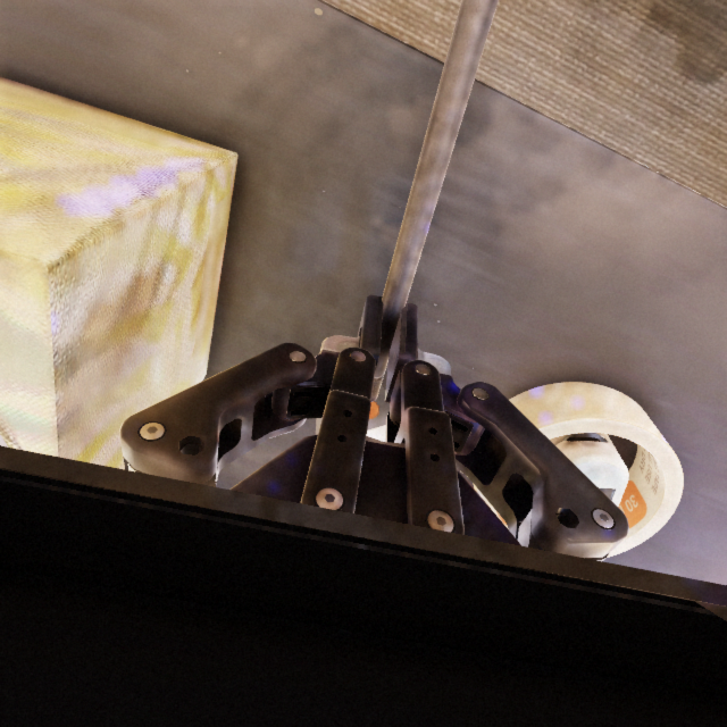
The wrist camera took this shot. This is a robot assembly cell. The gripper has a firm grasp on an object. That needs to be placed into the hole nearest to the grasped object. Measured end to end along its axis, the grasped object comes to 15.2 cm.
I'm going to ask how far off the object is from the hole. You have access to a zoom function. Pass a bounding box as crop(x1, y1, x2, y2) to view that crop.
crop(310, 340, 430, 460)
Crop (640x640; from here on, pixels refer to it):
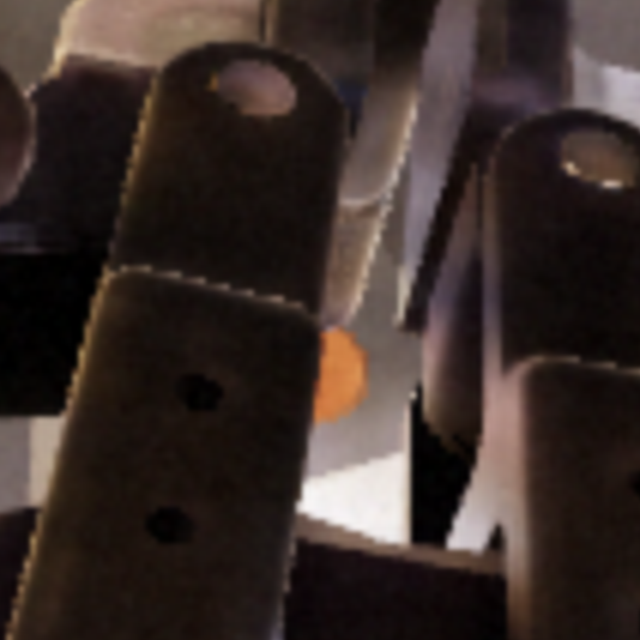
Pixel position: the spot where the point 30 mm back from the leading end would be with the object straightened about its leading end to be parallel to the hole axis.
(343, 26)
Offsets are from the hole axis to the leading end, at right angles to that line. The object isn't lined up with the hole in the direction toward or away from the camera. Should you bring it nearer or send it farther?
Nearer
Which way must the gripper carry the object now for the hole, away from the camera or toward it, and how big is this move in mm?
Toward the camera, 5 mm.
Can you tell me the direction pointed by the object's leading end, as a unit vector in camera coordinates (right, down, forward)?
[-0.20, 0.74, 0.64]
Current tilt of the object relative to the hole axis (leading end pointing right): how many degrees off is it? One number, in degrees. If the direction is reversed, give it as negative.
-5
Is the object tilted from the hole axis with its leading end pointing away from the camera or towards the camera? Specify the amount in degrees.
towards, 3°
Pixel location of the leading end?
(300, 299)
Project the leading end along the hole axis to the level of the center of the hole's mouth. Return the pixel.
(297, 321)
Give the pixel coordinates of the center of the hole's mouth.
(283, 363)
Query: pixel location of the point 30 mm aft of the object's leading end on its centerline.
(381, 21)
